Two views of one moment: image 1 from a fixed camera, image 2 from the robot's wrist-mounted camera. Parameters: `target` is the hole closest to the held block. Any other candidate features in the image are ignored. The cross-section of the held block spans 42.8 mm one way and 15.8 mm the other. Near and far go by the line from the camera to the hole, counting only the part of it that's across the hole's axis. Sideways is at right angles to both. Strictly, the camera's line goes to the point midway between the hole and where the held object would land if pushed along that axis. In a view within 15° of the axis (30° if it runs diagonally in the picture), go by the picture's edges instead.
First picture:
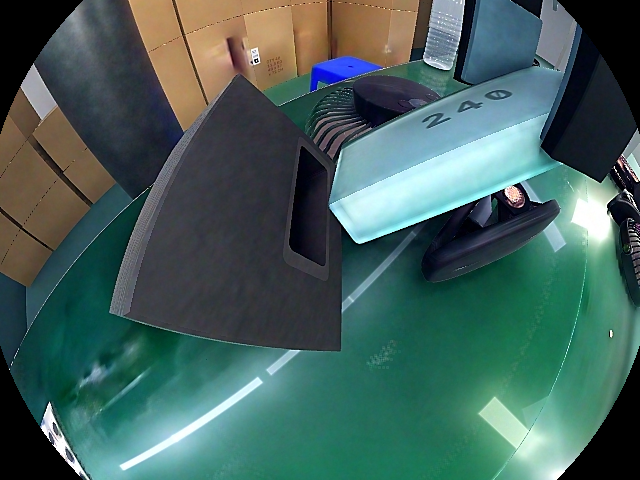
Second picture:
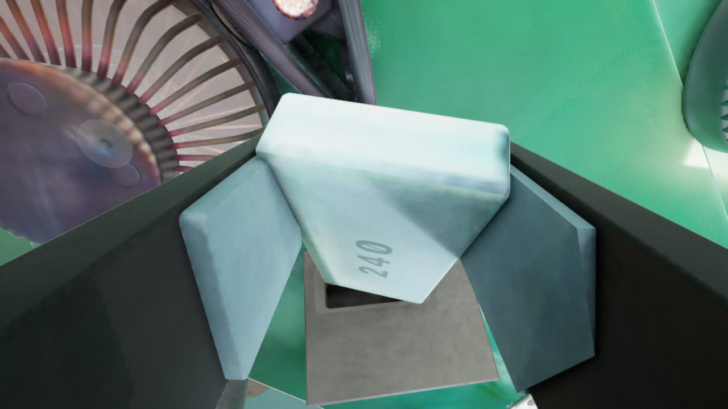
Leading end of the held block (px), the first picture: [346, 186]
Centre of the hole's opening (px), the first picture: [312, 200]
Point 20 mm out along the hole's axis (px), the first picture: [362, 179]
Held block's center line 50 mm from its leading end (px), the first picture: [488, 124]
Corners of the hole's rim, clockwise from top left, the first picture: [301, 144], [327, 170], [325, 268], [288, 248]
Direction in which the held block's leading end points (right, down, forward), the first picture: [-0.81, 0.33, 0.48]
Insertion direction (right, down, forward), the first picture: [-0.80, 0.25, 0.54]
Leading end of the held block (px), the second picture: [375, 276]
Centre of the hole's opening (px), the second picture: [372, 284]
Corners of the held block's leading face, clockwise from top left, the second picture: [333, 249], [426, 269], [422, 305], [323, 282]
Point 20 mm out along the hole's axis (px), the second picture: [376, 273]
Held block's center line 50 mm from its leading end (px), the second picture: [378, 229]
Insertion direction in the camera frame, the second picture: [-0.07, 0.47, 0.88]
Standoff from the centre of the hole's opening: 14 mm
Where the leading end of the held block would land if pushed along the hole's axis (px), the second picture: [372, 283]
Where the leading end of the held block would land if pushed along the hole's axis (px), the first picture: [312, 201]
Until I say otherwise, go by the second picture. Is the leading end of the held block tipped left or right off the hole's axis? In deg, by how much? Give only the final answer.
Right, 5°
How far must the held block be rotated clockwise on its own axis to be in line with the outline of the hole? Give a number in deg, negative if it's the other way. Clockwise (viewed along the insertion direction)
-19
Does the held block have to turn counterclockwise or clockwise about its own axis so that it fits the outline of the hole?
Counterclockwise
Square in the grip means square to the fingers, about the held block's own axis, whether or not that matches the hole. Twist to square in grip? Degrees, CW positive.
-11°
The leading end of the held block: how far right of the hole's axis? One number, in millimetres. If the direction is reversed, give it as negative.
0
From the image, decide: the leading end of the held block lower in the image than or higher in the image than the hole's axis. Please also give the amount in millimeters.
0 mm
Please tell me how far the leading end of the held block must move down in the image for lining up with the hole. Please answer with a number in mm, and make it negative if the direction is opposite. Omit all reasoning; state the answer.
0
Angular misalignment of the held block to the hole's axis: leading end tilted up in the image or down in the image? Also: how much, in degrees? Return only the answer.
0°
